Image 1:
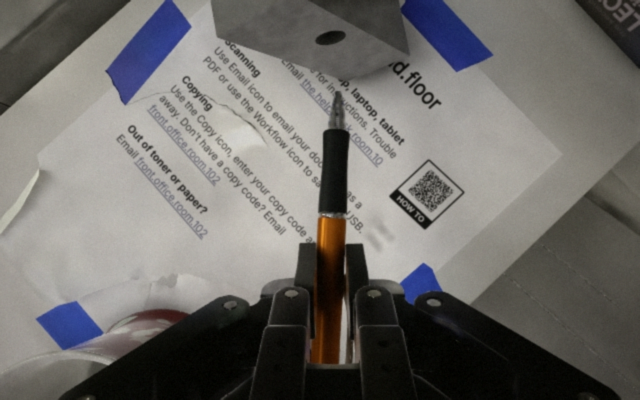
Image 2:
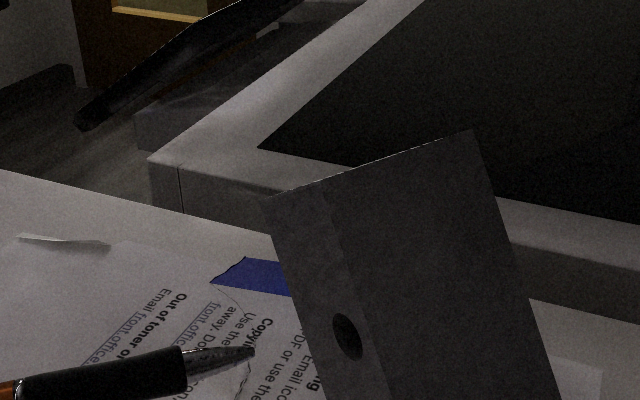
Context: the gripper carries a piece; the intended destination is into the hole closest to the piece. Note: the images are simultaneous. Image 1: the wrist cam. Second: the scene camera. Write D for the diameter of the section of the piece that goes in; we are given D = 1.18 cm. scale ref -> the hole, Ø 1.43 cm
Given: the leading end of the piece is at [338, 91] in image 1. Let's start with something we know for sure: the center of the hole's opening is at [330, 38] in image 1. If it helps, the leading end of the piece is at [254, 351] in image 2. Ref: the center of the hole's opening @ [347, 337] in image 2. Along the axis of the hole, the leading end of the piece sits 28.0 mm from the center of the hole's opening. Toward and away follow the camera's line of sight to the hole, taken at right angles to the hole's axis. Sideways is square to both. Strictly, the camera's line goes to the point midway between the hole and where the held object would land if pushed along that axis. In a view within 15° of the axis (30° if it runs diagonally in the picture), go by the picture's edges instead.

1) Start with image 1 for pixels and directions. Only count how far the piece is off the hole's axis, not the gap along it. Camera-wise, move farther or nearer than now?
Farther
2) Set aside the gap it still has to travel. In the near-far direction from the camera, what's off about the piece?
It's too near the camera.
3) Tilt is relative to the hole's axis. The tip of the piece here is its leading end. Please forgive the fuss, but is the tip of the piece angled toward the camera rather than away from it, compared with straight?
No
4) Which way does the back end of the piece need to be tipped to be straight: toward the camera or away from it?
The back end needs to be tipped away from the camera.
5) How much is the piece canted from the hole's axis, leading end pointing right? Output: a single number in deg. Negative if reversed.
+13.5
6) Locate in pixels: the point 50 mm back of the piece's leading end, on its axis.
[332, 205]
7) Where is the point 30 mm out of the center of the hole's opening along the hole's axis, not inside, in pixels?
[342, 101]
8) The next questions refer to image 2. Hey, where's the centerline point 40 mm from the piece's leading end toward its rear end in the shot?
[89, 389]
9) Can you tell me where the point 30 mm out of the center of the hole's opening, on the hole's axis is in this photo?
[252, 383]
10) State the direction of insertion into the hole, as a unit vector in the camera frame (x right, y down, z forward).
[0.83, -0.30, 0.48]
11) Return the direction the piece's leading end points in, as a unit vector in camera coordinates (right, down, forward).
[0.94, -0.15, 0.32]
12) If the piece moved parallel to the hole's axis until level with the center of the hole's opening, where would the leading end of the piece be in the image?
[343, 310]
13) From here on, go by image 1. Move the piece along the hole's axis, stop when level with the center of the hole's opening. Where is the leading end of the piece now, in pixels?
[326, 30]
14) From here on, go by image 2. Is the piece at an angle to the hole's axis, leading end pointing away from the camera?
no
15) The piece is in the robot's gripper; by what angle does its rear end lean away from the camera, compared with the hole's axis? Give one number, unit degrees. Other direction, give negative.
+7.6
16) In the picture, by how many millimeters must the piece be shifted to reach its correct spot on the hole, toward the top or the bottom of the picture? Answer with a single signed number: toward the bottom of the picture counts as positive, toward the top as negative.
+7 mm
